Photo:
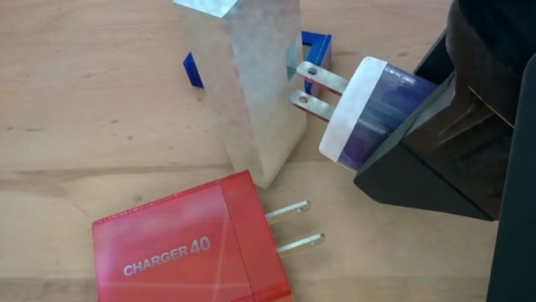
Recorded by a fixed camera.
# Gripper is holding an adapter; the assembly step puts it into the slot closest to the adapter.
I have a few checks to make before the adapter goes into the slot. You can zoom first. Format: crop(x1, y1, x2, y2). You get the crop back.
crop(210, 0, 440, 230)
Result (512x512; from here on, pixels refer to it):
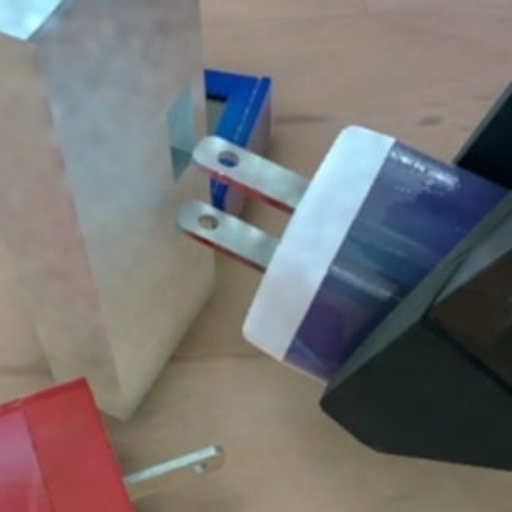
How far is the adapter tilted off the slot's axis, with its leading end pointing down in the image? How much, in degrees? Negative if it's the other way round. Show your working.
Leading end at x=187, y=181
30 mm back along its center line: x=380, y=273
If it were straight, that would be at x=386, y=255
The difference has a component of 20.7 px down in the image
At about 7.52 px/mm, that's 20.7 / 7.52 = 2.8 mm
Its back end leans asin(2.8 / 30) = 5° that way, so its leading end points up in the image
=> -5
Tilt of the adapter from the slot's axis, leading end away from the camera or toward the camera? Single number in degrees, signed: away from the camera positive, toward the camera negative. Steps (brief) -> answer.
If it were straight, the adapter would be seen about 68° from end-on
It's seen about 80° from end-on
Its back end leans 80 - 68 = 12° away from the camera, so its leading end points toward the camera
=> -12
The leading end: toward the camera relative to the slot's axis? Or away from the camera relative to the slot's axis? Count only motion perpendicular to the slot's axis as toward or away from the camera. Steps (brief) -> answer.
Leading end at x=187, y=181, slot at x=182, y=135
Gap along the axis ≈ 4.2 mm
Pushed straight in, it lands at x=162, y=171
Its miss has a component of 6.6 px toward the camera
Scale that way ≈ 2.68 px/mm
Offset = 6.6 / 2.68 = 2.5 mm
=> toward
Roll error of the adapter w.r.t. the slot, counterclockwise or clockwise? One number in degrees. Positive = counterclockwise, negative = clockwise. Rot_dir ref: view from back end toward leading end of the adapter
-10
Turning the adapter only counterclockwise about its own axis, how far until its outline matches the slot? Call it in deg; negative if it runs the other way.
10
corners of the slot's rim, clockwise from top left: x=190, y=81, x=196, y=154, x=174, y=185, x=166, y=113
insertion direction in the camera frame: [-0.85, -0.39, 0.36]
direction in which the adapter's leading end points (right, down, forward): [-0.88, -0.45, 0.16]
